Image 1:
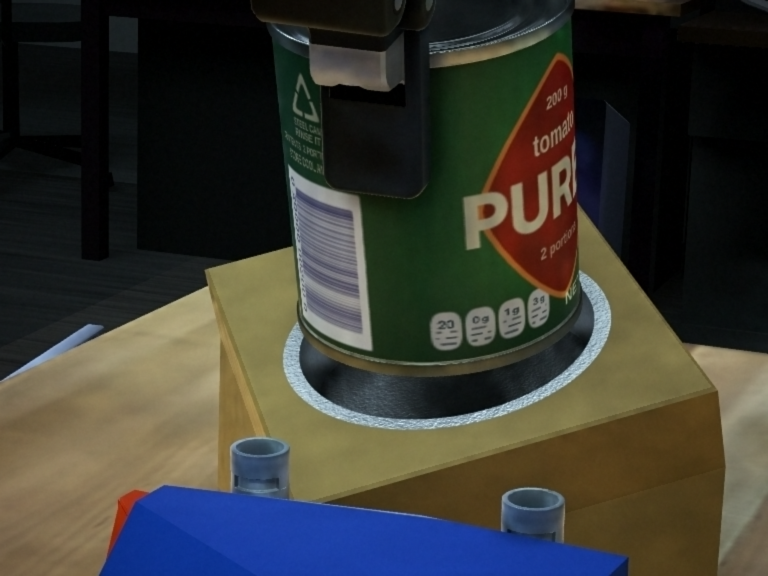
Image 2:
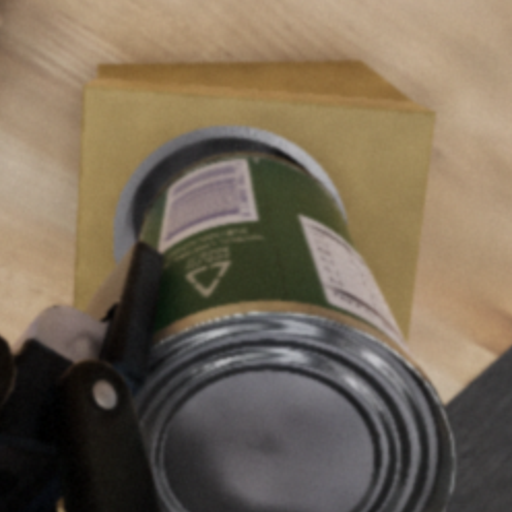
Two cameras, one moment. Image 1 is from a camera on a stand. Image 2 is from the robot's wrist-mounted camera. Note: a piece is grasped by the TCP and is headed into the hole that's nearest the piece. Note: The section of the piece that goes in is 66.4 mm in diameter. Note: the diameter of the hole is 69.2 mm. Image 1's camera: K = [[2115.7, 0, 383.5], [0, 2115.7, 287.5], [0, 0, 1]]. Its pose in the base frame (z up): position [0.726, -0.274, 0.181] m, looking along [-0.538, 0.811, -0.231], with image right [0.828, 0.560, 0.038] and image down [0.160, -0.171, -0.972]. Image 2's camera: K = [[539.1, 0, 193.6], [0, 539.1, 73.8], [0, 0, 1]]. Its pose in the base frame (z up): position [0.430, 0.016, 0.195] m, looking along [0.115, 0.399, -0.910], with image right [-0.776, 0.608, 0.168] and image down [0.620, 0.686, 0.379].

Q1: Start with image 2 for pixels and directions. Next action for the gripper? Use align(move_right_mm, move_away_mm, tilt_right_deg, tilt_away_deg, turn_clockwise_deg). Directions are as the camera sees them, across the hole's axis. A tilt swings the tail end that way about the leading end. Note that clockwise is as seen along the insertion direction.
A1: align(-4.3, -1.0, -1, -6, 0)
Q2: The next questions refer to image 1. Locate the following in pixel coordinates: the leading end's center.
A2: (439, 306)
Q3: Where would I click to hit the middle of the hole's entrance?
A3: (445, 333)
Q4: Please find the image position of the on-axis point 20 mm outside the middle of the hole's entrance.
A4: (432, 259)
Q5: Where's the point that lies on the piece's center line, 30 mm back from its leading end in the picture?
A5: (432, 189)
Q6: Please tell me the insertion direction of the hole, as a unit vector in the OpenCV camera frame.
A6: [0.16, 0.85, 0.50]
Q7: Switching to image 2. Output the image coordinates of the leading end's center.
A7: (243, 250)
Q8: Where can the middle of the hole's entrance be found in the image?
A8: (229, 241)
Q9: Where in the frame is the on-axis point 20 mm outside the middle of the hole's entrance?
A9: (229, 270)
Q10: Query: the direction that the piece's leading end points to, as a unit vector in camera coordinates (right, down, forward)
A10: [0.03, -0.22, 0.98]
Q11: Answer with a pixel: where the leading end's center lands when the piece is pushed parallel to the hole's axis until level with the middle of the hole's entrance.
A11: (242, 243)
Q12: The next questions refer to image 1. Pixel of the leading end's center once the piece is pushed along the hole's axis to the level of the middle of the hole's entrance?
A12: (442, 323)
